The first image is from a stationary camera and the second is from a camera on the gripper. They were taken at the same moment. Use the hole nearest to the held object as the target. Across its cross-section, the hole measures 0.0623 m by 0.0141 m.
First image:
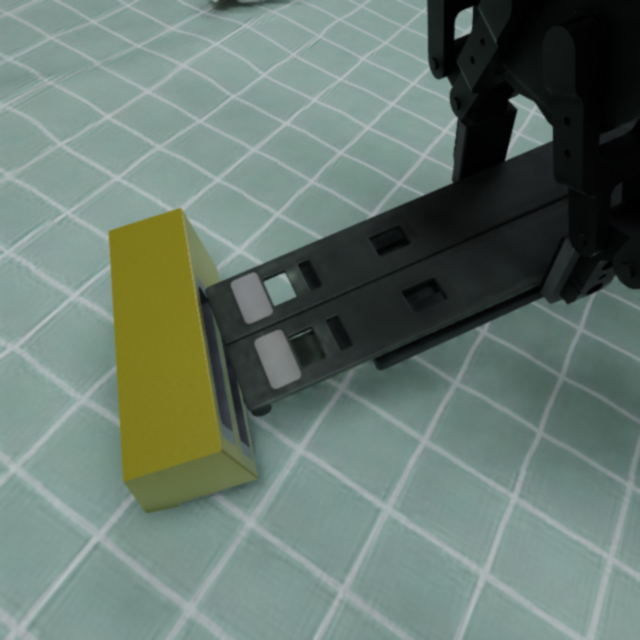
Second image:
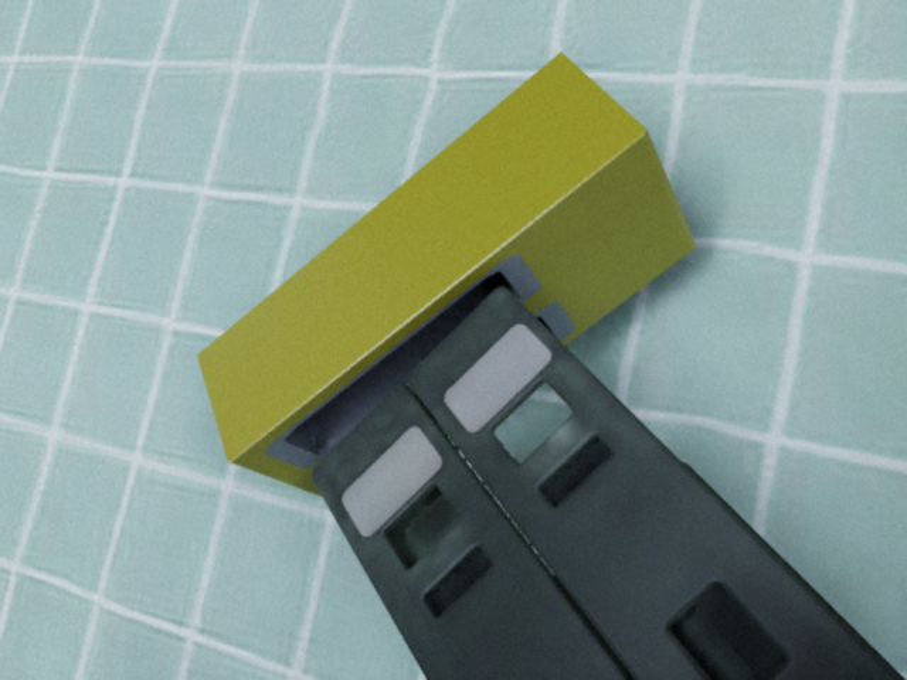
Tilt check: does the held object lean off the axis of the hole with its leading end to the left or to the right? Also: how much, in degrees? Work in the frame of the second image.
Left, 8°

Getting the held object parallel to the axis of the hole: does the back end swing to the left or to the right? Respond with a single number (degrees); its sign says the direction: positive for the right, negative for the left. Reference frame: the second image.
-8

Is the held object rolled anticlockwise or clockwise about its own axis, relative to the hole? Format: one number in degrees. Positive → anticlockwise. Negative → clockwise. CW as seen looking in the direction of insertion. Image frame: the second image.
1
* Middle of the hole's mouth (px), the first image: (214, 355)
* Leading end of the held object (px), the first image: (228, 350)
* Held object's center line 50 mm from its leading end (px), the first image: (341, 301)
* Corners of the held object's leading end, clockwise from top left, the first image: (203, 288), (211, 300), (254, 419), (248, 411)
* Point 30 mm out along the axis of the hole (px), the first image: (286, 332)
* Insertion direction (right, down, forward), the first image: [-0.95, 0.30, 0.01]
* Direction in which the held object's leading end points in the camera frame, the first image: [-0.91, 0.40, -0.08]
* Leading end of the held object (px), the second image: (413, 385)
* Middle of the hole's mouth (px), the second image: (402, 368)
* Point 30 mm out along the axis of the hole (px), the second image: (457, 473)
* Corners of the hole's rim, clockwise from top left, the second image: (281, 439), (497, 268), (524, 298), (319, 456)
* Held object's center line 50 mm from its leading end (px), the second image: (549, 562)
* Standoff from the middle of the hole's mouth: 5.6 mm
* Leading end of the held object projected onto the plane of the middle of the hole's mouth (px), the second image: (404, 368)
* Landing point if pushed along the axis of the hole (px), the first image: (214, 354)

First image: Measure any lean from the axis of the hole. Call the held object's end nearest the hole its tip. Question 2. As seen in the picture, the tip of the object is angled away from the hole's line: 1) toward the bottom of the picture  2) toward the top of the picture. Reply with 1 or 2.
1

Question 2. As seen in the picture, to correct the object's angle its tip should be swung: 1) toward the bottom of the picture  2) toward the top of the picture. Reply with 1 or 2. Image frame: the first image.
2
